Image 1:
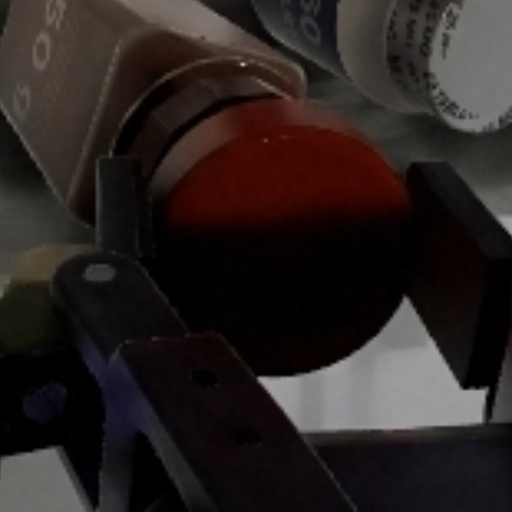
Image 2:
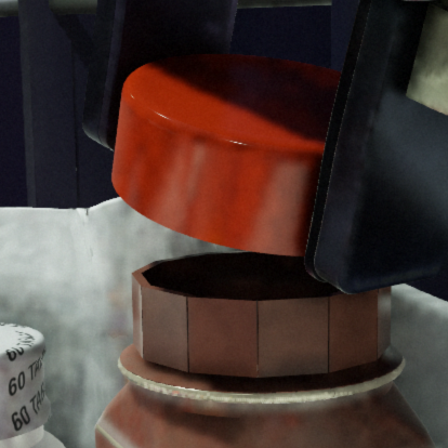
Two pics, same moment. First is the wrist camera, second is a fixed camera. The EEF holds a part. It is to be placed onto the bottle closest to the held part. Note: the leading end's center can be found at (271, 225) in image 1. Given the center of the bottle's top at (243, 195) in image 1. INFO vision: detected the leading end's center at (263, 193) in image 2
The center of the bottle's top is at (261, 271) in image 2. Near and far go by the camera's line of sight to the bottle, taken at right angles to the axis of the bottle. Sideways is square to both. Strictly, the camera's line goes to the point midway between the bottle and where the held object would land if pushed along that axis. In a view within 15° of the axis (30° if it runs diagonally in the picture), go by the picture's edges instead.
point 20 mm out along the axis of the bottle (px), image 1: (294, 245)
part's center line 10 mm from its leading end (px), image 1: (282, 249)
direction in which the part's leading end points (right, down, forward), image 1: [0.00, -0.35, 0.94]
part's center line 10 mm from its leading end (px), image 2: (273, 128)
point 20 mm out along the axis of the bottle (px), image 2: (260, 133)
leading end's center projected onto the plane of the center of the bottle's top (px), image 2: (263, 270)
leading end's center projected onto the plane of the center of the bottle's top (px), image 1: (243, 197)

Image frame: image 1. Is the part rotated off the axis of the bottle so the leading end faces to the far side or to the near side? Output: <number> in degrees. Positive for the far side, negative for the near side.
14
